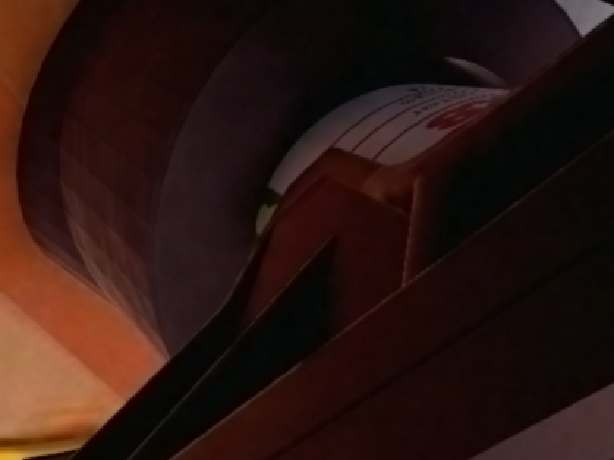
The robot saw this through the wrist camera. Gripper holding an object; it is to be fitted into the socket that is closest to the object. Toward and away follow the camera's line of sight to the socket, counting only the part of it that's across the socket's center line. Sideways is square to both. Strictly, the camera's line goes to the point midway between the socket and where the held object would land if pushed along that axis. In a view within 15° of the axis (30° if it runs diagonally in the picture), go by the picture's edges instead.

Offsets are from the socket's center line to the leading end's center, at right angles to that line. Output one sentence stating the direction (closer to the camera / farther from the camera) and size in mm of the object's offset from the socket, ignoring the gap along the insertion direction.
The object is 4.9 mm closer to the camera.
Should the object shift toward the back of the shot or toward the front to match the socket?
Toward the back
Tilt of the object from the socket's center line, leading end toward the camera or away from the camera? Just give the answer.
Away
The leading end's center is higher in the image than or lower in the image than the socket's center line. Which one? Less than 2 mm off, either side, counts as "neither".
Lower
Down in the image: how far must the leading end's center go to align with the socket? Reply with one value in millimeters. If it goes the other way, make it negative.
-4.9
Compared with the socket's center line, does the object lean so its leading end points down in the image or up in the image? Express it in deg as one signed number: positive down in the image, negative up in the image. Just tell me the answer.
1
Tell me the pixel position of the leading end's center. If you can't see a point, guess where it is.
[421, 254]
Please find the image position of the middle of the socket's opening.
[422, 227]
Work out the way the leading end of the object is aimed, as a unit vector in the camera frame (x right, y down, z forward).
[-0.45, -0.21, 0.87]
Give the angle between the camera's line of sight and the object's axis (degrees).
25°
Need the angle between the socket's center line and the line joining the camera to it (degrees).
38°
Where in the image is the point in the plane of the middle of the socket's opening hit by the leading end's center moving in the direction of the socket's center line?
[394, 239]
